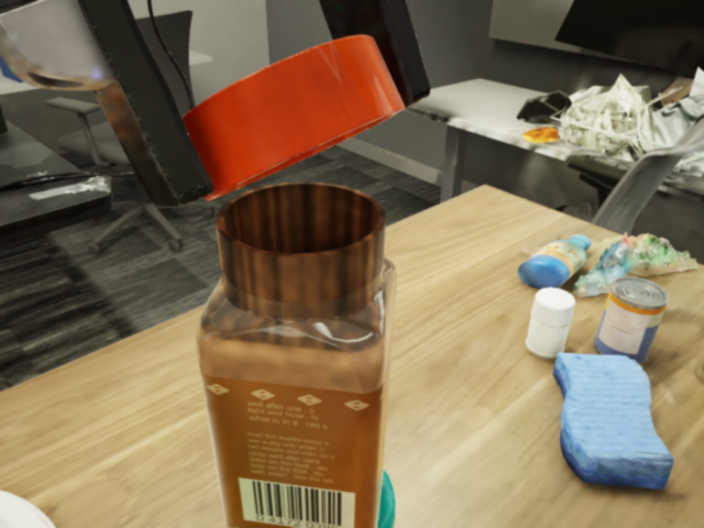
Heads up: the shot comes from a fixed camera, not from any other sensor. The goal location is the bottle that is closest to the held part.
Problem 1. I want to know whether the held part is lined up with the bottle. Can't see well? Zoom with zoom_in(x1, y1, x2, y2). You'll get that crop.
zoom_in(120, 50, 430, 360)
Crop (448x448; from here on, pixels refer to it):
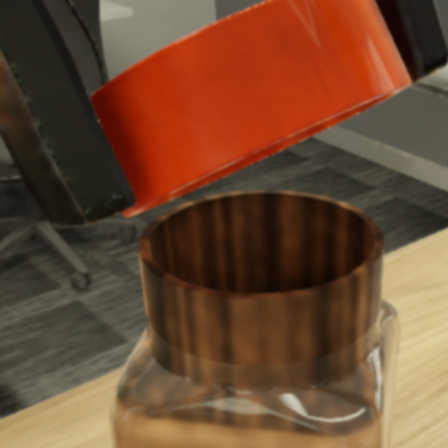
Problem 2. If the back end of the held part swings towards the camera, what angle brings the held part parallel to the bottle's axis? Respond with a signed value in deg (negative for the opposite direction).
+22.7
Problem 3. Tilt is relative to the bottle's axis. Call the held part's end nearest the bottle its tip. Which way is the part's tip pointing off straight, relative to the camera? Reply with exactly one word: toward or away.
toward
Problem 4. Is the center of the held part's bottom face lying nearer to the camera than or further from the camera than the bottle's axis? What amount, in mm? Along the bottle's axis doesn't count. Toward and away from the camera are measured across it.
Nearer, 2.0 mm
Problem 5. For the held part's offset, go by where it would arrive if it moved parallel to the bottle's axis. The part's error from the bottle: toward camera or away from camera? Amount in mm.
Toward camera, 2.0 mm.
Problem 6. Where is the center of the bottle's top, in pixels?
(261, 237)
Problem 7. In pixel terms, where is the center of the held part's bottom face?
(268, 152)
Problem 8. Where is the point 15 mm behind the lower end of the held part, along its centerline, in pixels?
(222, 52)
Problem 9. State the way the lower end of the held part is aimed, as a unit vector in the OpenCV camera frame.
[0.42, 0.89, 0.17]
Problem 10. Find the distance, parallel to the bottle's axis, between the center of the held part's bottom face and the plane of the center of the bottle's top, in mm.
14.6 mm
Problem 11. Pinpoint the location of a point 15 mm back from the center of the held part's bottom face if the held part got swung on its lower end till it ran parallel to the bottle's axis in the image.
(265, 44)
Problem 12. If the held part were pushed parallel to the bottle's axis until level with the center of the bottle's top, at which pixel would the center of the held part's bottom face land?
(271, 243)
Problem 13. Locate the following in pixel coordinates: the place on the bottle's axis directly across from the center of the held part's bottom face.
(258, 147)
